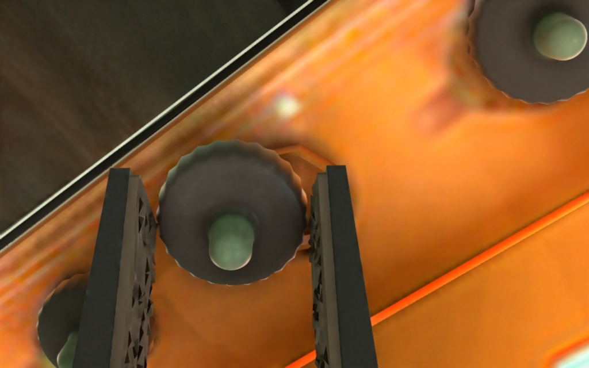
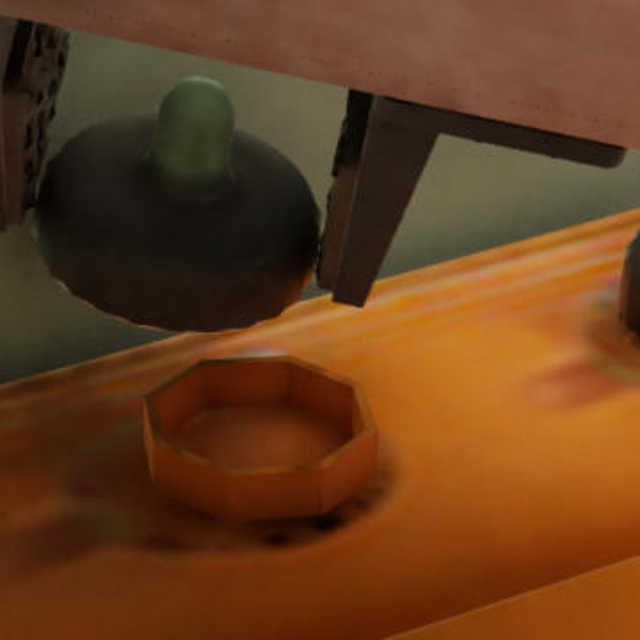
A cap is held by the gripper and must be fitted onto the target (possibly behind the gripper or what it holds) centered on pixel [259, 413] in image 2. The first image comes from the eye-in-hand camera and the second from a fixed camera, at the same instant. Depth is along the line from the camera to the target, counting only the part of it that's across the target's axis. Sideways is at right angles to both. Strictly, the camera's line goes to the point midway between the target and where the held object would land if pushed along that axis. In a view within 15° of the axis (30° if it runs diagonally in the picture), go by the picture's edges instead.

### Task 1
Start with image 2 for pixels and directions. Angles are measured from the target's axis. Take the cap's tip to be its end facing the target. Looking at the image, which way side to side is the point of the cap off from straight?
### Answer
Left
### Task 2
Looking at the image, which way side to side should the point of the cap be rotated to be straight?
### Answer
Right
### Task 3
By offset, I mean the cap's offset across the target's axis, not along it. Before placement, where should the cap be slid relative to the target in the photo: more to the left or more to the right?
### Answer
It should be slid more to the right.
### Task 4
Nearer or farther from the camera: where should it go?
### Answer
nearer
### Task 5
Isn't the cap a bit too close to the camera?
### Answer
No
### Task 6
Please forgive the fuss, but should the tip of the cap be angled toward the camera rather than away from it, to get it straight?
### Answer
Yes
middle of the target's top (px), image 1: x=290, y=203
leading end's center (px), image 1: x=233, y=206
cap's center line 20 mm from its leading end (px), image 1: x=230, y=246
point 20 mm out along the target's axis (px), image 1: x=282, y=232
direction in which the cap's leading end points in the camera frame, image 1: [-0.06, -0.41, 0.91]
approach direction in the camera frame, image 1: [0.10, -0.33, 0.94]
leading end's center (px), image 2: x=172, y=253
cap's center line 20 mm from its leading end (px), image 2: x=196, y=120
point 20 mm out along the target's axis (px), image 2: x=262, y=275
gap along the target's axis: 19 mm
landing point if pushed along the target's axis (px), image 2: x=172, y=383
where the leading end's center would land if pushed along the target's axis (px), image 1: x=247, y=181
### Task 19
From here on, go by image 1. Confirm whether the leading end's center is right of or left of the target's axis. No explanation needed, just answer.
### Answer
left
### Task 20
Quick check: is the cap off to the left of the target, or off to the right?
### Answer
It's off to the left.
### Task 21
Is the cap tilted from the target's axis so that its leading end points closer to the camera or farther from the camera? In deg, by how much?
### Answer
closer, 1°
